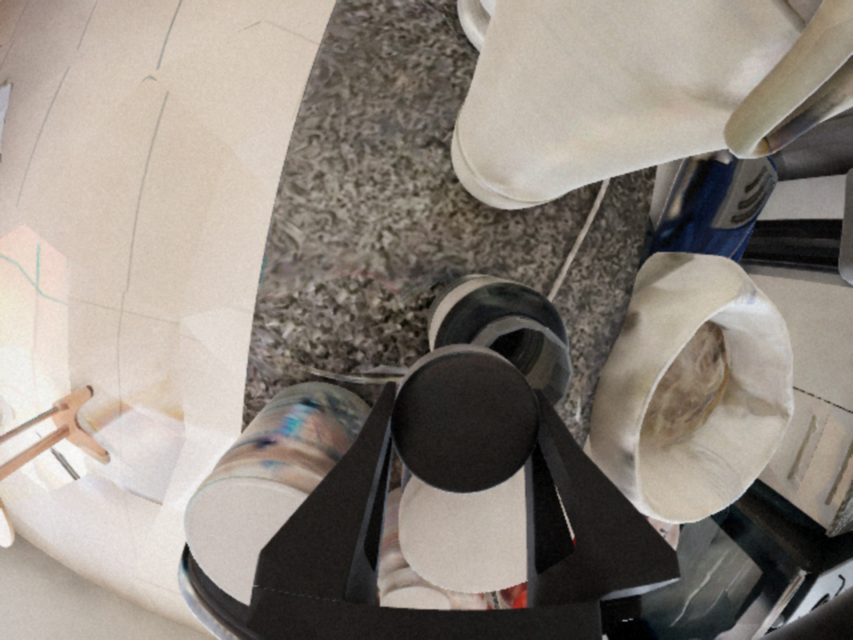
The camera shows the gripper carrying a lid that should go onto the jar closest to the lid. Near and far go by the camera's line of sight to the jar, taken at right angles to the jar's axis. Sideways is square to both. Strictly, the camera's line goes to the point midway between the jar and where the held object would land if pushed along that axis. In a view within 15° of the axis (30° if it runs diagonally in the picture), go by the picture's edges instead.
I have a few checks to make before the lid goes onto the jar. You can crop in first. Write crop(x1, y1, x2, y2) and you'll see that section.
crop(250, 200, 650, 600)
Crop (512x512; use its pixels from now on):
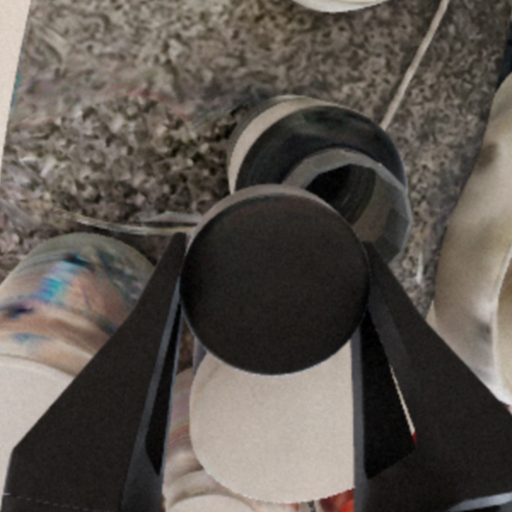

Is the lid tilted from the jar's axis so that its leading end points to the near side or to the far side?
Far side

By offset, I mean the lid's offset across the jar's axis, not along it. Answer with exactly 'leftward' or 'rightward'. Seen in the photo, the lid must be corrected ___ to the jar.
rightward

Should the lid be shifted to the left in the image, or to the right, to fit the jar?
It should be shifted to the right.
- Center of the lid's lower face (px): (270, 268)
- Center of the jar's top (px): (349, 226)
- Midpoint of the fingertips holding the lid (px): (272, 249)
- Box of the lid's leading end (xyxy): [185, 183, 353, 345]
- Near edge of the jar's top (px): (317, 169)
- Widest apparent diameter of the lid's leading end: 169 px
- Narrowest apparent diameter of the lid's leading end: 161 px
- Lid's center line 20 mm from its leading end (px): (278, 292)
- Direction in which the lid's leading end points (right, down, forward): [0.00, -0.07, 1.00]
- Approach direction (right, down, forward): [-0.04, -0.17, 0.98]
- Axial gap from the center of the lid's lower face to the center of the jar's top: 11.9 mm
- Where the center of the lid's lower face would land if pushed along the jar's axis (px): (265, 252)
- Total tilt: 6.1 degrees
